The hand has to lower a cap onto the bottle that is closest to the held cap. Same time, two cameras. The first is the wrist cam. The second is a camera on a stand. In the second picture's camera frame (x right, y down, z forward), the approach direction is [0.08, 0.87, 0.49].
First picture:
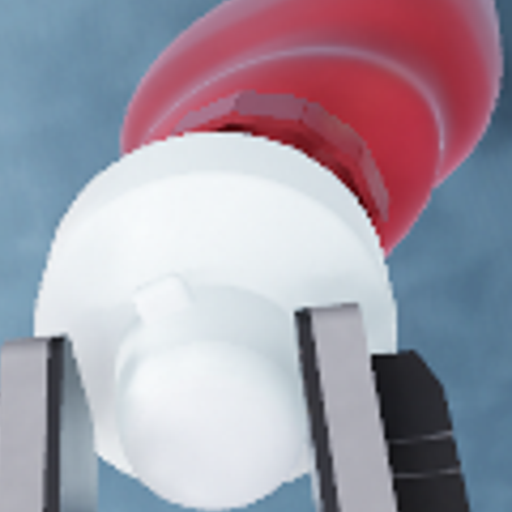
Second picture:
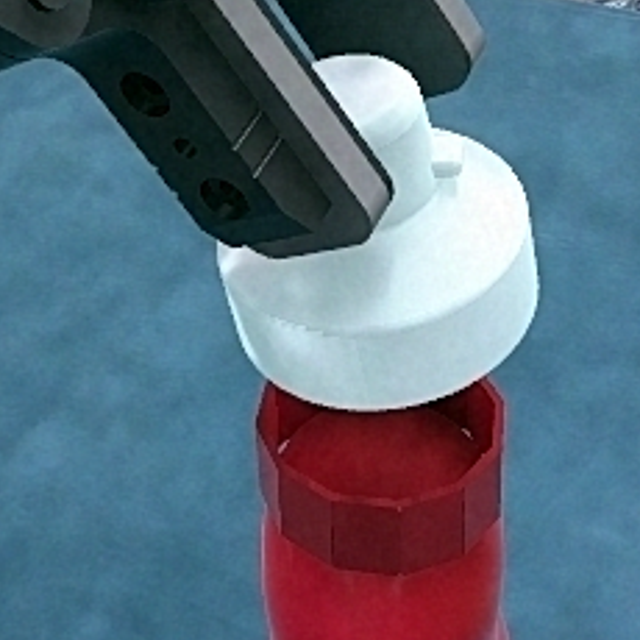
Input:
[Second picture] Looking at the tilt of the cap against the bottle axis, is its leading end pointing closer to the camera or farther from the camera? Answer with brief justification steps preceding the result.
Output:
If it were straight, the cap would be seen about 51° from end-on
It's seen about 47° from end-on
Its rear end leans 51 - 47 = 4° closer to the camera, so its leading end points farther from the camera
So: Farther

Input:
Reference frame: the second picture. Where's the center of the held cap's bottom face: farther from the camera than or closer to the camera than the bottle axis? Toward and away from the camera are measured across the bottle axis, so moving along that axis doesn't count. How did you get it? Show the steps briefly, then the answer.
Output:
The second picture: leading end at (385, 297), bottle at (379, 411)
The first picture: leading end at (214, 291), bottle at (250, 243)
Let g be the gap along the axis, d the offset away from the second picture's camera, and s the offset to the right in the second picture
s ≈ 1.3 mm
In the second picture it looks 15.5 mm out along the axis: 0.73 g + 0.68 d = 15.5
In the first picture it looks -1.9 mm across the axis (right is positive): -0.62 d - 0.79 s = -1.9
Solving: g = 19.9 mm, d = 1.4 mm
So: Farther

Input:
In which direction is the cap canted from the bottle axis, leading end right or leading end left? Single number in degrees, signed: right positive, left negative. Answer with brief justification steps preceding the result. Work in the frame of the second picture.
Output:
Leading end at (385, 297)
30 mm back along its center line: (347, 127)
If it were straight, that would be at (379, 114)
The difference has a component of 32.3 px left
At about 7.8 px/mm, that's 32.3 / 7.8 = 4.1 mm
Its rear end leans asin(4.1 / 30) = 8° that way, so its leading end points right
So: 8

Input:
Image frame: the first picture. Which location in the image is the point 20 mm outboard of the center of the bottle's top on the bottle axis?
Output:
(229, 295)

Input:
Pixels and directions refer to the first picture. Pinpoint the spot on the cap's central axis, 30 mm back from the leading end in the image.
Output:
(211, 412)

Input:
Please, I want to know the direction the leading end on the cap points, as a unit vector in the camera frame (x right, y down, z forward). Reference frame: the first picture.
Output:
[0.09, -0.46, 0.88]

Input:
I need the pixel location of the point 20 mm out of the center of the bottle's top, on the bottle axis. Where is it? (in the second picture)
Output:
(375, 303)

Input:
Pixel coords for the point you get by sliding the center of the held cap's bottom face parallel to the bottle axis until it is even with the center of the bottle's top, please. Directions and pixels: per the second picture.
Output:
(388, 404)

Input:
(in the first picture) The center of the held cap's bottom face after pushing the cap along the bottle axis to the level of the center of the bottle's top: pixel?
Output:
(236, 240)

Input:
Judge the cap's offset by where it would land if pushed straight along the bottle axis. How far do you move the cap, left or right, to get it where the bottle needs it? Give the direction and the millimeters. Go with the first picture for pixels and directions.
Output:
1.9 mm right
